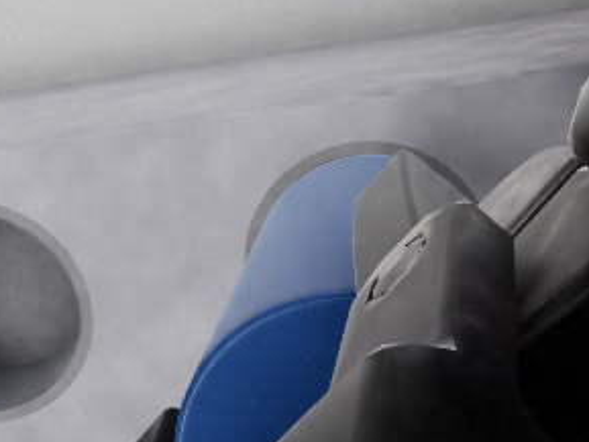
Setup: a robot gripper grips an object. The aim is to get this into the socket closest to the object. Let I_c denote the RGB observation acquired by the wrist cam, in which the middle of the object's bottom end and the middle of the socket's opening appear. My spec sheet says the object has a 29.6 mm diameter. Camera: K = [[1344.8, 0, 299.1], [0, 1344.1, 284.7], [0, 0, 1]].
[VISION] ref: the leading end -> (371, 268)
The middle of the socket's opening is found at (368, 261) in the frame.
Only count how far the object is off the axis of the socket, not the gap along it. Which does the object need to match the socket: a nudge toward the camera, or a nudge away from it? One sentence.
It needs a nudge away from the camera.
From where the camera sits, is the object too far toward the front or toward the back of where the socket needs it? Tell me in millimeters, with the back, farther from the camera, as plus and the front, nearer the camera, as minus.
-7 mm
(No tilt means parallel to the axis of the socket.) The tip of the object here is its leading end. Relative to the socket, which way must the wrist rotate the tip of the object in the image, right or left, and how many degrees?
Left, 3.2 degrees
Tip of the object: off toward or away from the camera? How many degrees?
Away, 4.8°
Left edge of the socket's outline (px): (258, 269)
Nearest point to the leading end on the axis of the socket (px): (372, 319)
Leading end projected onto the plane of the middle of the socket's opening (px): (367, 215)
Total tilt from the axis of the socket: 5.7°
